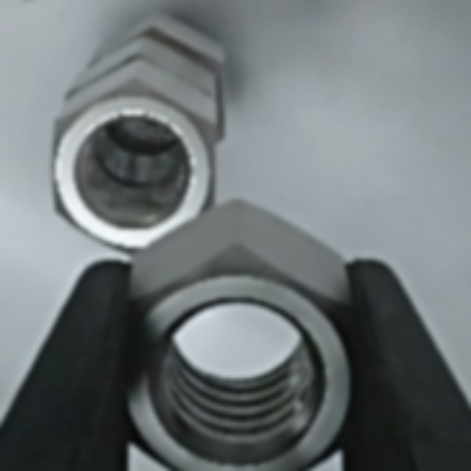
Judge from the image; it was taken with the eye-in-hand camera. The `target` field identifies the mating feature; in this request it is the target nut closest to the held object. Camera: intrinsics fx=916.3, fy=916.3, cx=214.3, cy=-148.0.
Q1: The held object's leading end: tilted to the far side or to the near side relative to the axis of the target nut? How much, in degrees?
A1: 1.9° to the near side
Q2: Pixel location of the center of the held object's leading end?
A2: (237, 308)
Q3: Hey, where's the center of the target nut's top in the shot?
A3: (131, 171)
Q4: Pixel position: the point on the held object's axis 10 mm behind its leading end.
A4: (237, 368)
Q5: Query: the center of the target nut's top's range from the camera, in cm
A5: 13.9 cm
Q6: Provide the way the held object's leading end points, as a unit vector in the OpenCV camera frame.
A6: [0.03, -0.10, 1.00]
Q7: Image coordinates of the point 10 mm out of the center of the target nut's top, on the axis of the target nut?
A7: (123, 202)
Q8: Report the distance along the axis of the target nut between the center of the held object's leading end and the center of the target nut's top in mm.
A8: 30.8 mm
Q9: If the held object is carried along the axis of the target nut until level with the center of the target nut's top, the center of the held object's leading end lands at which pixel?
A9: (236, 188)
